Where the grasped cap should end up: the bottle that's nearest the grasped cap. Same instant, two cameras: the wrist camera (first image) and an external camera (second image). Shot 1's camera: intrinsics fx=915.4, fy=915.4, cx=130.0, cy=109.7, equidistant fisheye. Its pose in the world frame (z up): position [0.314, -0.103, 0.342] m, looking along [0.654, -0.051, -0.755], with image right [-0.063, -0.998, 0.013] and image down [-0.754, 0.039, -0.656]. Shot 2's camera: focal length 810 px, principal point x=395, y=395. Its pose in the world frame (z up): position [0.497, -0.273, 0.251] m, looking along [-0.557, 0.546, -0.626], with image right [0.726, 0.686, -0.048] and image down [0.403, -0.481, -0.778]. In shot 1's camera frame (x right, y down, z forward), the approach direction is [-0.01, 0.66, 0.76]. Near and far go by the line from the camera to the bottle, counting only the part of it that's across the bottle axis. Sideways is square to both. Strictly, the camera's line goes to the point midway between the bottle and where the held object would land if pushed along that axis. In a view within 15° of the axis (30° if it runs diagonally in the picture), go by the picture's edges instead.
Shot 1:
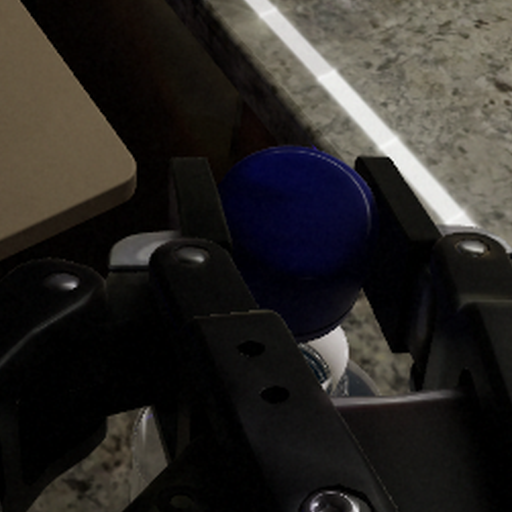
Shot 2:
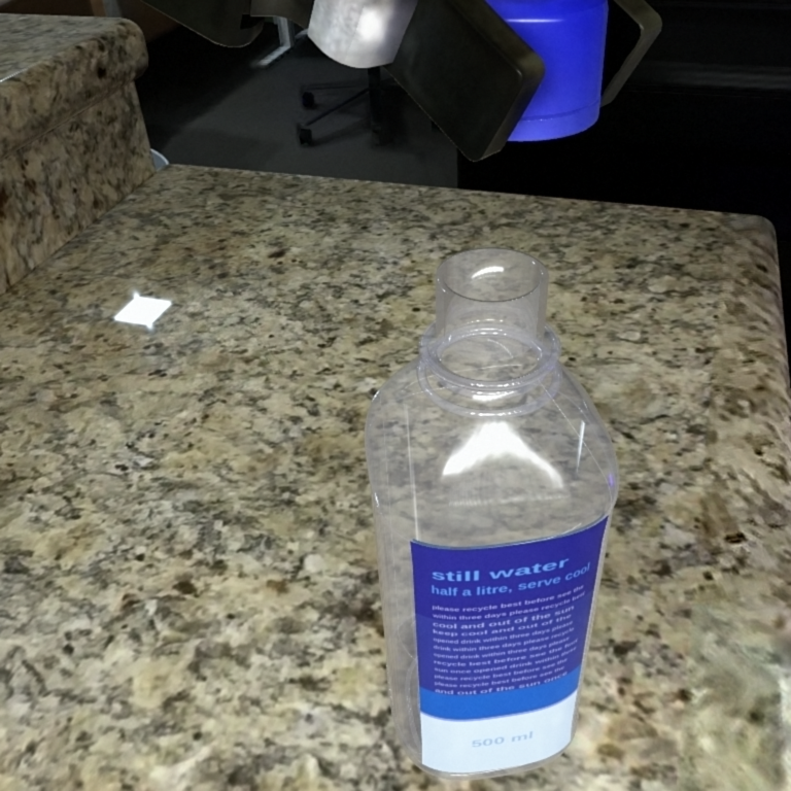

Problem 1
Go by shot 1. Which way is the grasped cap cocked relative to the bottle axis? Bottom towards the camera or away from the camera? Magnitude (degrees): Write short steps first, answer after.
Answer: Bottom at x=281, y=274
20 mm back along its center line: x=295, y=217
If it were straight, that would be at x=298, y=215
The difference has a component of 2.3 px towards the camera
At about 4.64 px/mm, that's 2.3 / 4.64 = 0.5 mm
Its top leans asin(0.5 / 20) = 1° that way, so its bottom points away from the camera
Final answer: Away, 1°

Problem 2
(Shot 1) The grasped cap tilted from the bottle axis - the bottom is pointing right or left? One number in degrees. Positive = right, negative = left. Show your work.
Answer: Bottom at x=281, y=274
20 mm back along its center line: x=295, y=217
If it were straight, that would be at x=298, y=215
The difference has a component of 1.8 px left
At about 5.68 px/mm, that's 1.8 / 5.68 = 0.3 mm
Its top leans asin(0.3 / 20) = 1° that way, so its bottom points right
Final answer: 1

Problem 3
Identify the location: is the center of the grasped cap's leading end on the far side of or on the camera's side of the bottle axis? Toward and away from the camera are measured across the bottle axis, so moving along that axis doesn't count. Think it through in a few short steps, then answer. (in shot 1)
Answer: Shot 1: bottom at x=281, y=274, bottle at x=293, y=348
Shot 2: bottom at x=520, y=114, bottle at x=491, y=274
Let g be the gap along the axis, d the offset away from shot 1's camera, and s the offset to the right in shot 1
s ≈ -7.2 mm
In shot 1 it looks 12.6 mm out along the axis: 0.47 g + 0.88 d + 0.03 s = 12.6
In shot 2 it looks 32.1 mm out along the axis: 0.86 g - 0.45 d - 0.24 s = 32.1
Solving: g = 33.6 mm, d = -3.4 mm
Final answer: Camera's side
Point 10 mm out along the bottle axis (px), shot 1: x=301, y=327
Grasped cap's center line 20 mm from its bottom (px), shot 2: x=526, y=7
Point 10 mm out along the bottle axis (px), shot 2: x=492, y=234
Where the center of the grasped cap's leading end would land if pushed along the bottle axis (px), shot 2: x=513, y=261
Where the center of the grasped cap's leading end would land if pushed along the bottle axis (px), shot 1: x=258, y=350
